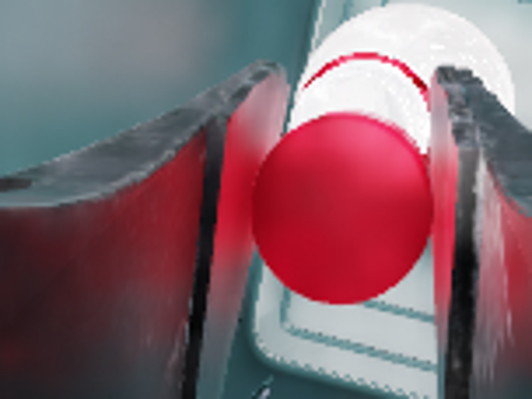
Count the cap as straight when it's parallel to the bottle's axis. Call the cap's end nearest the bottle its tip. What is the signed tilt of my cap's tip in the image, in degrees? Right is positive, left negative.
-7°
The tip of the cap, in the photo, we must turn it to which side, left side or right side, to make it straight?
right
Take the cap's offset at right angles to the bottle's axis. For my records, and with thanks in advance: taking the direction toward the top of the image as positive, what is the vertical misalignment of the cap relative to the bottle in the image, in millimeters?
-11 mm
